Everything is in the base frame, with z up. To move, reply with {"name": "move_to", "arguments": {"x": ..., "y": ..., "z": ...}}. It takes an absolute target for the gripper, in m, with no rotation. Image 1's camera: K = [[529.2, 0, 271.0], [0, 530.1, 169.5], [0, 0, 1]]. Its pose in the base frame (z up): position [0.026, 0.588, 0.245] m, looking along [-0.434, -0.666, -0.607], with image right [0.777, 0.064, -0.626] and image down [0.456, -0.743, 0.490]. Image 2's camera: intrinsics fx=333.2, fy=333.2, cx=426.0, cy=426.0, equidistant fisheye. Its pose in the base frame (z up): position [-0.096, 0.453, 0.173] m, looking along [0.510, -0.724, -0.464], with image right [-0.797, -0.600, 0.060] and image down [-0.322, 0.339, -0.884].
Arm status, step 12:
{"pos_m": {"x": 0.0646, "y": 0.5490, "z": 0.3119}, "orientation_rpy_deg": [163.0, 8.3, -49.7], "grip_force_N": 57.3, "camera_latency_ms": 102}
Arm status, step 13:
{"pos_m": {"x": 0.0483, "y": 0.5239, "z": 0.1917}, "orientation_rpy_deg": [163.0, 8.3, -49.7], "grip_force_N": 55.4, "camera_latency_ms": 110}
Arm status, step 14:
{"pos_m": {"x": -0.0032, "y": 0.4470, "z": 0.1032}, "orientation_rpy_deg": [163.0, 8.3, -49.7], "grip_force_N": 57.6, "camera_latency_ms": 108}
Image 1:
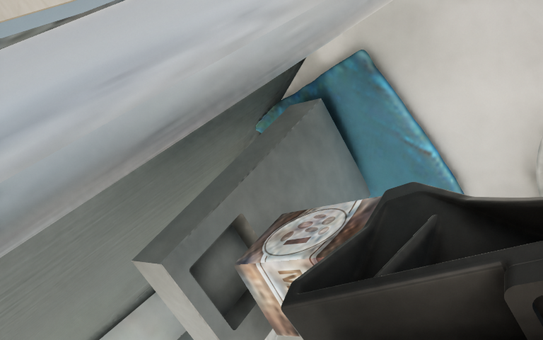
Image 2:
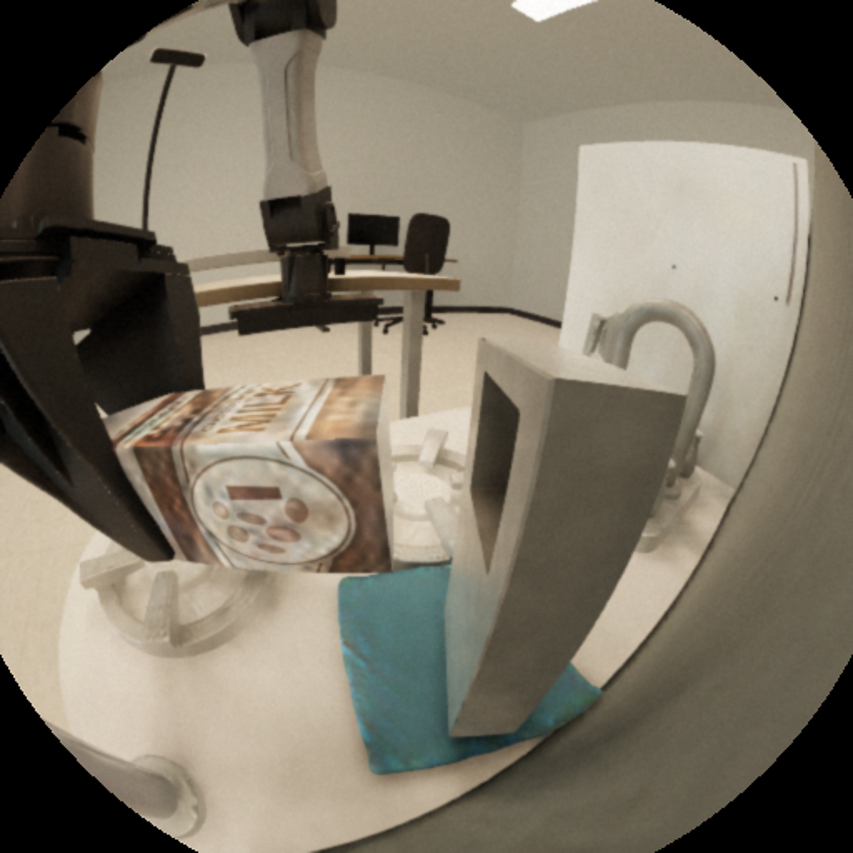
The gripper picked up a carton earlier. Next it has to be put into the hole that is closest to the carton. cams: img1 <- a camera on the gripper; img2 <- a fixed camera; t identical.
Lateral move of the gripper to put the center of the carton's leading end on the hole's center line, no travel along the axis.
{"name": "move_to", "arguments": {"x": -0.0044, "y": 0.4486, "z": 0.1076}}
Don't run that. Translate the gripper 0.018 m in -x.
{"name": "move_to", "arguments": {"x": -0.0212, "y": 0.4470, "z": 0.1032}}
